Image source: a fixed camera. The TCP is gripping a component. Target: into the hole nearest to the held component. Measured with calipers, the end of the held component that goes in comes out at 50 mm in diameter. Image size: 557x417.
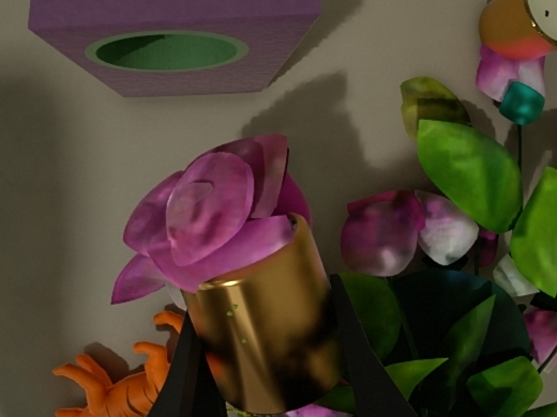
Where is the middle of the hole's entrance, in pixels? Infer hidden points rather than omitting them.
(166, 55)

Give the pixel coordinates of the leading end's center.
(238, 239)

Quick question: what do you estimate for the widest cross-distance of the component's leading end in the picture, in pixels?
141

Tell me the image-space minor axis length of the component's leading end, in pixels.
55

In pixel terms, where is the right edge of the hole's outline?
(237, 52)

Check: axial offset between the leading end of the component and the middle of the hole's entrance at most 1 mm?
No

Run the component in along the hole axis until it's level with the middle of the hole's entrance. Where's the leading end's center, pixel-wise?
(230, 49)

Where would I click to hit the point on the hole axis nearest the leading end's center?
(170, 239)

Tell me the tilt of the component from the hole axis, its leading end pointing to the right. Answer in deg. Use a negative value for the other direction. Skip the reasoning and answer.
-17

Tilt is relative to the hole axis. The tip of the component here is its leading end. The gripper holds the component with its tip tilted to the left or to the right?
The tip is tilted to the left.

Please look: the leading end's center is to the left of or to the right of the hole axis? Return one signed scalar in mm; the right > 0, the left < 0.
22.7

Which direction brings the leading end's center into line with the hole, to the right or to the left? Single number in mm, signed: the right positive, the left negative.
-22.7

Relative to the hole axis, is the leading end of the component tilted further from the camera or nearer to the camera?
Nearer

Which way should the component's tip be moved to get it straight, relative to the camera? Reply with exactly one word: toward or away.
away

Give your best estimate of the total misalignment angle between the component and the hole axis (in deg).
21

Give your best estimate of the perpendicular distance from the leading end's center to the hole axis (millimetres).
23.1
